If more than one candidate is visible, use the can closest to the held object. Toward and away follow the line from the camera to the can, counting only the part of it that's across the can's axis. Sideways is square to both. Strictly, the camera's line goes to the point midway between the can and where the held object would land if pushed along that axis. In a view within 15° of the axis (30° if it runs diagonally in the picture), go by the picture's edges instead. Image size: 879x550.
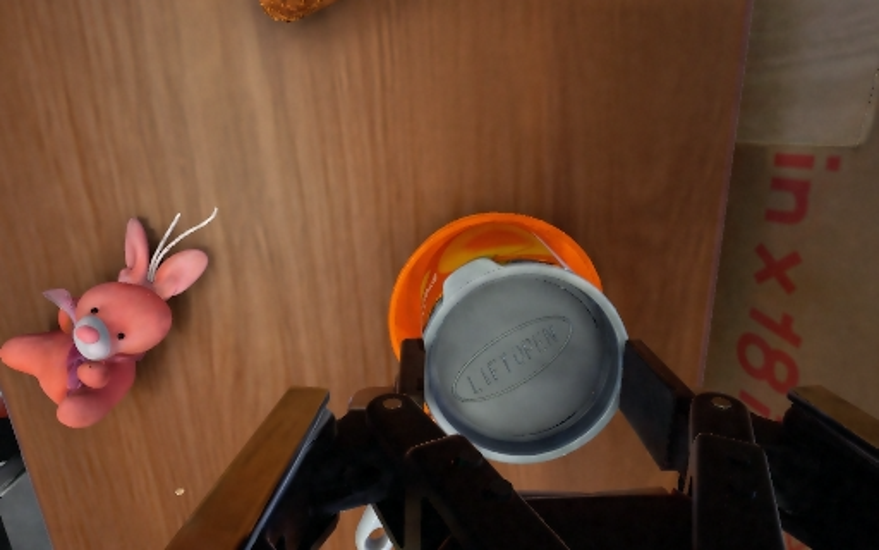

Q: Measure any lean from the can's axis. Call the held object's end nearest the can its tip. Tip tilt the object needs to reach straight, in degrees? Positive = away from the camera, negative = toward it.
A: -6°
